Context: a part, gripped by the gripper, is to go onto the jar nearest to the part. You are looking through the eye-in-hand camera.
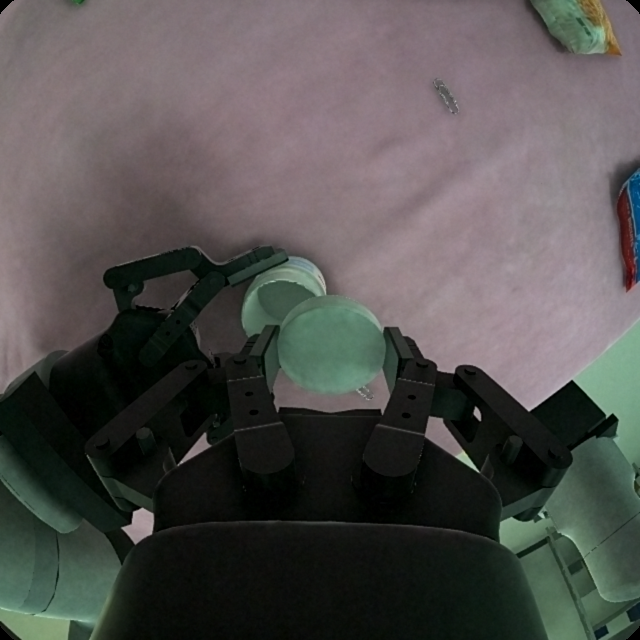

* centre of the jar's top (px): (281, 318)
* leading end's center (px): (331, 340)
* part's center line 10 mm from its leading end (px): (330, 351)
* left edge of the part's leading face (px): (279, 335)
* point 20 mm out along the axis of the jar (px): (277, 336)
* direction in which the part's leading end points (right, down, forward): [0.05, -0.50, 0.86]
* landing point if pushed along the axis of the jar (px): (330, 334)
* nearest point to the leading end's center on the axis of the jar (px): (280, 324)

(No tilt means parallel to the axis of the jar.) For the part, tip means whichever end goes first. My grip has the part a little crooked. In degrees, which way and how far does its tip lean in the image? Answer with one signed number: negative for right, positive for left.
-3.4°

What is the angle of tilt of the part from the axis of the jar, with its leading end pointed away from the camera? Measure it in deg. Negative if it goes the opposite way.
-5.8

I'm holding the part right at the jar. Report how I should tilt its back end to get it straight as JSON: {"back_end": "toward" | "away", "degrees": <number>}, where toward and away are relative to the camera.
{"back_end": "toward", "degrees": 5.8}

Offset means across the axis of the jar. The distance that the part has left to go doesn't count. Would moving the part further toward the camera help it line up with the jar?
Yes

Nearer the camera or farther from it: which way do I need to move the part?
Nearer the camera.
